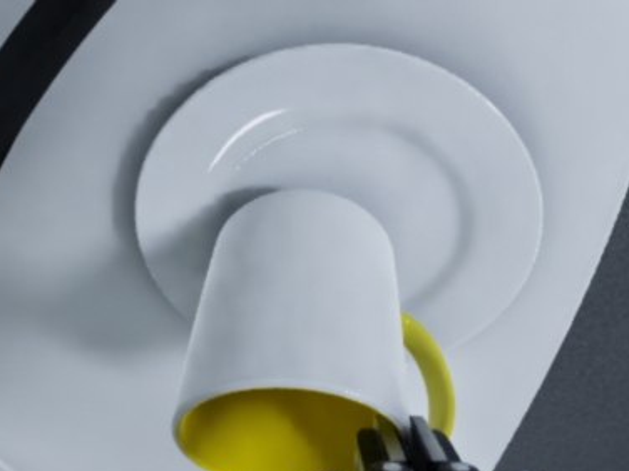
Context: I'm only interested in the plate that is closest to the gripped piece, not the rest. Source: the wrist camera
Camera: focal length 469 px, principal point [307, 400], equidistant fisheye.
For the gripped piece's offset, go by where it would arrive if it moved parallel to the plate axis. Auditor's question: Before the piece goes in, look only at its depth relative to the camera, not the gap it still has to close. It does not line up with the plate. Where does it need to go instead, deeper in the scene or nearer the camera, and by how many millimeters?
Nearer the camera, 6.9 mm
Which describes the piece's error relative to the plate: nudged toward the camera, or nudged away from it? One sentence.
It's nudged away from the camera.
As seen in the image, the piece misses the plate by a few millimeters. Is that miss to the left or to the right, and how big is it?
To the left, 15.5 mm
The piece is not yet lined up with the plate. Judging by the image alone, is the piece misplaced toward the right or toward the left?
Toward the left
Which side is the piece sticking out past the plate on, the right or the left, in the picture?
left
